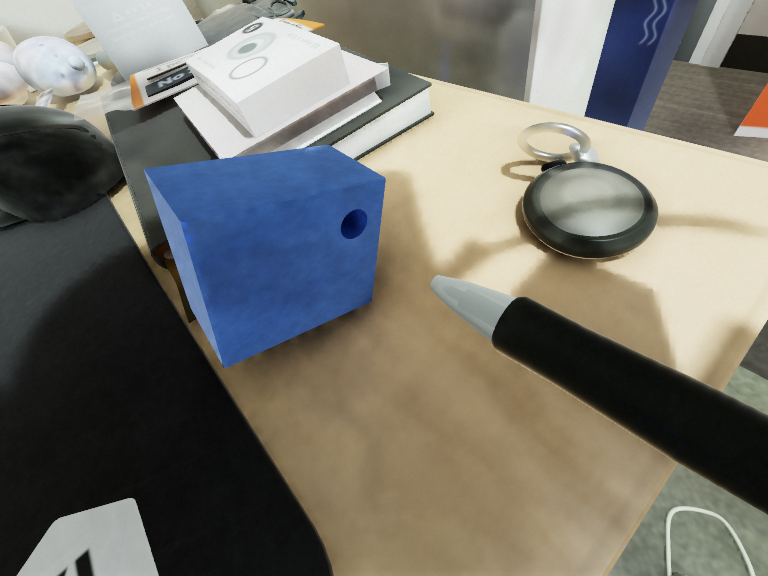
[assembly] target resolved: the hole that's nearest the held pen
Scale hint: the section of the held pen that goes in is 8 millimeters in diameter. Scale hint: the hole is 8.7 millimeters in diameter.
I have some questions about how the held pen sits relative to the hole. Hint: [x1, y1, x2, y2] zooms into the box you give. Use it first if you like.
[260, 140, 550, 430]
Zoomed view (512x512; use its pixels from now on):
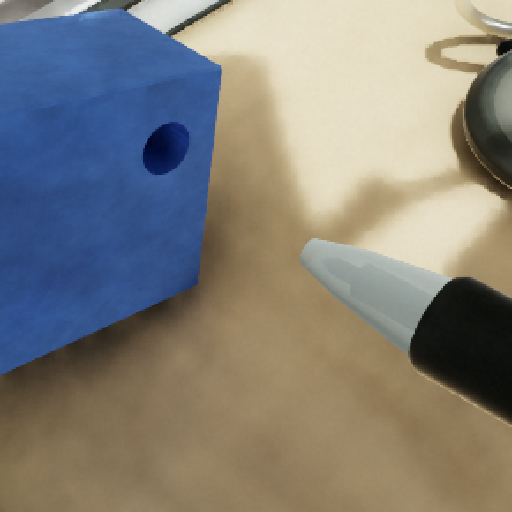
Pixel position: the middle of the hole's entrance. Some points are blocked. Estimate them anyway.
(166, 149)
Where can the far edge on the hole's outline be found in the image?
(182, 160)
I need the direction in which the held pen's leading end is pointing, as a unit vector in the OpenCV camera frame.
[-0.69, -0.43, 0.58]
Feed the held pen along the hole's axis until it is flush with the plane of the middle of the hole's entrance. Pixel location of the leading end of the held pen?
(162, 142)
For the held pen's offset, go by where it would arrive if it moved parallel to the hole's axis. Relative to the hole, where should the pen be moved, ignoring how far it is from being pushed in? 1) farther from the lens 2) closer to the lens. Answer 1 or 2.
1
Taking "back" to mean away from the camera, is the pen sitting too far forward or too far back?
too far forward
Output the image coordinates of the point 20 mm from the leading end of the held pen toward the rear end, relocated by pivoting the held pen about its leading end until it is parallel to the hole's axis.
(448, 356)
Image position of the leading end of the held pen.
(309, 252)
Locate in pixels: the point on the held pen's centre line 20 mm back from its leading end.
(462, 335)
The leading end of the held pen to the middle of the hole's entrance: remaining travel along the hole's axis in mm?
31 mm
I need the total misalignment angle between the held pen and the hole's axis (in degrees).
7 deg
